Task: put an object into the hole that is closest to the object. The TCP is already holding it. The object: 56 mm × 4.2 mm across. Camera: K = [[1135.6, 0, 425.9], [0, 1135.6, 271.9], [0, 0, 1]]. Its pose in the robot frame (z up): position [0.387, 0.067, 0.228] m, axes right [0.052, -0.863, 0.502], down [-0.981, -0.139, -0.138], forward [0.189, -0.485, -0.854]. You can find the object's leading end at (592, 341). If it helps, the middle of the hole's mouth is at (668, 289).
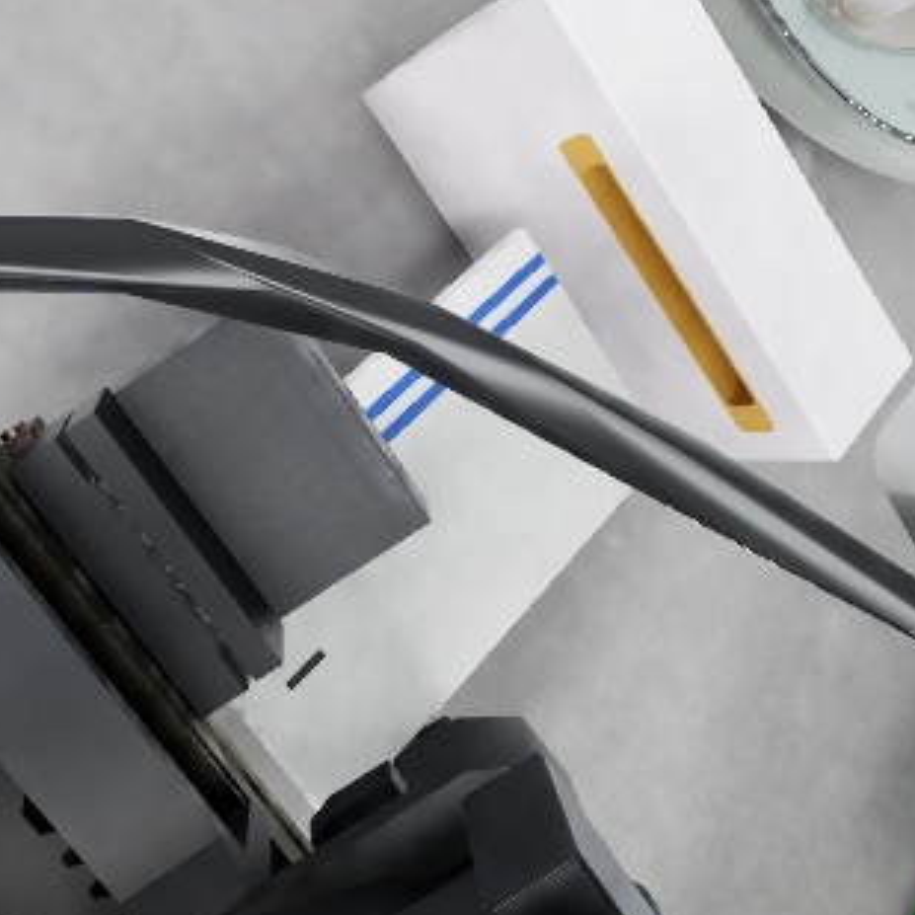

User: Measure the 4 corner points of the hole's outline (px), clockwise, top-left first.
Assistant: (576, 171), (603, 161), (757, 405), (728, 406)
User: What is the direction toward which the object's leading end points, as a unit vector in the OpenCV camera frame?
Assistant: [0.67, -0.58, 0.47]
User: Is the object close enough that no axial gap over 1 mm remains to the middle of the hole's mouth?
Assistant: No
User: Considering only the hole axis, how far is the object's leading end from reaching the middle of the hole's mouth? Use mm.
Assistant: 18 mm
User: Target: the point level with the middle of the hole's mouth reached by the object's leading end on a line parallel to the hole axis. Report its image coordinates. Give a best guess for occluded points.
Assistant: (643, 289)
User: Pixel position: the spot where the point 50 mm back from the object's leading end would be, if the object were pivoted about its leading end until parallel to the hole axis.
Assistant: (426, 510)
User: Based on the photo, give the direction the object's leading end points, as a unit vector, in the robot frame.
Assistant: [0.69, -0.72, 0.02]
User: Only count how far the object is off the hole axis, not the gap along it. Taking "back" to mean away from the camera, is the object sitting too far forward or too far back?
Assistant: too far back
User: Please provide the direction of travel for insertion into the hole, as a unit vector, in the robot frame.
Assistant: [0.69, -0.73, 0.00]
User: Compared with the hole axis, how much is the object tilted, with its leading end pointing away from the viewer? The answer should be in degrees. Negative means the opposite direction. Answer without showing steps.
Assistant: -1.0
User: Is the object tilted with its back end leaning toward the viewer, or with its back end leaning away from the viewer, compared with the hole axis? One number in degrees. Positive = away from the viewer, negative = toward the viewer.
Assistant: 1.0
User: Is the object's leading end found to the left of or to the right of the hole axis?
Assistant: Left
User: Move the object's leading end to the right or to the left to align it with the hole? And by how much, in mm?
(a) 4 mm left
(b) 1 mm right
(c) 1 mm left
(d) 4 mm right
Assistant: d
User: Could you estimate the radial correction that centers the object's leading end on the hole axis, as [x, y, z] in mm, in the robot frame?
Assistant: [-0.7, -0.6, 6.8]
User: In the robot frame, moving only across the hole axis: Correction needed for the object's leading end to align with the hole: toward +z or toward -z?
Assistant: +z
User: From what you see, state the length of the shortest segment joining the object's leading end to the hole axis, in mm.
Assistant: 7 mm
